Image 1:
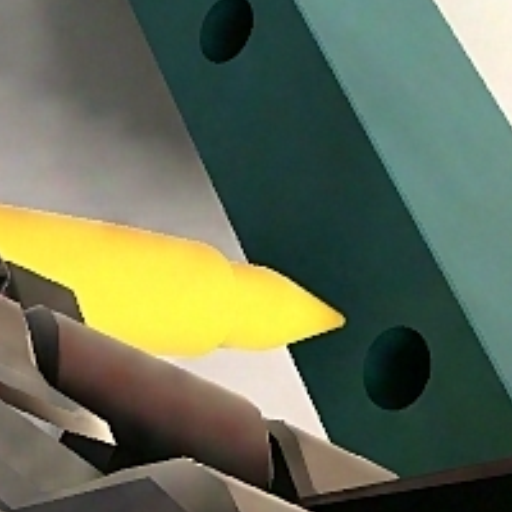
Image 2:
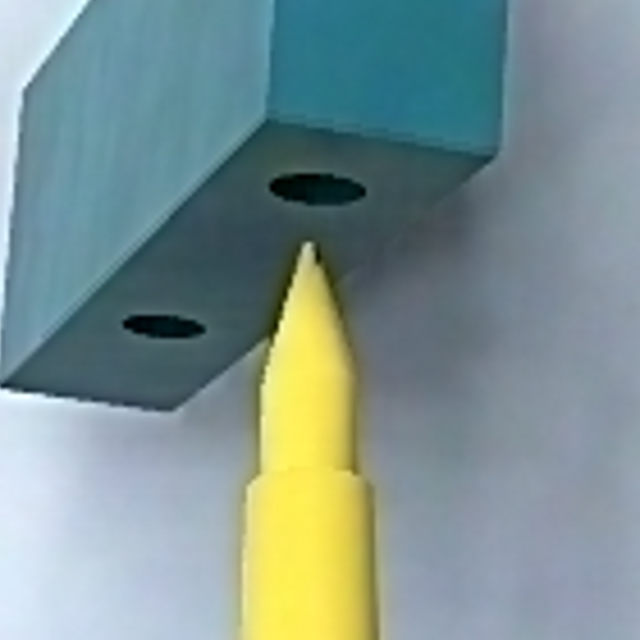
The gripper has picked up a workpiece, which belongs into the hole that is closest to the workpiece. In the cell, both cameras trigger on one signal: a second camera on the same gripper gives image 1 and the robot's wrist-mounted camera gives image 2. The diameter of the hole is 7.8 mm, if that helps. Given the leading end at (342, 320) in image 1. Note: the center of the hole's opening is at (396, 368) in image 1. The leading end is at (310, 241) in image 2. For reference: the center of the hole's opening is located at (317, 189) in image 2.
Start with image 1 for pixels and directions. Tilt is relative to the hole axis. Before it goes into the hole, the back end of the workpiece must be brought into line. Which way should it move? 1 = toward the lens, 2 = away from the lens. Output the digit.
2
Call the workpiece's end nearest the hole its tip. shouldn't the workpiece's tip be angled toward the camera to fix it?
yes
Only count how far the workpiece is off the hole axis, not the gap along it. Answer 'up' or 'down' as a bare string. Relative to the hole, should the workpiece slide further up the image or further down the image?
down
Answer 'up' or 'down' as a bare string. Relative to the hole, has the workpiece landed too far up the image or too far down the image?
up
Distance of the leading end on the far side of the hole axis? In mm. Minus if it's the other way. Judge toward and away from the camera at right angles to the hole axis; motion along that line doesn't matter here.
+5.7
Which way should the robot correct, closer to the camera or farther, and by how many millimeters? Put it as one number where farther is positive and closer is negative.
-5.7 mm
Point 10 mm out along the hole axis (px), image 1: (322, 343)
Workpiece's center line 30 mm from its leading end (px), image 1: (130, 291)
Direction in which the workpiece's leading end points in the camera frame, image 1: [0.74, 0.19, 0.65]
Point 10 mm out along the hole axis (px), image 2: (309, 310)
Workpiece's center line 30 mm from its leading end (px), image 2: (310, 587)
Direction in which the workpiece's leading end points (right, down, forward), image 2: [0.01, -0.92, 0.40]
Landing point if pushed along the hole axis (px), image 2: (312, 213)
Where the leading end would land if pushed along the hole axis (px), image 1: (359, 326)
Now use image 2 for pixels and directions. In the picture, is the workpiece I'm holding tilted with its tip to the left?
Yes
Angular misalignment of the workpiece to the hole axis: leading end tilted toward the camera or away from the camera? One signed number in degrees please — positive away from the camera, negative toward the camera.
+10
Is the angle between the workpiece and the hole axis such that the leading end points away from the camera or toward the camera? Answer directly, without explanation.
Away
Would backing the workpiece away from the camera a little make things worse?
Yes
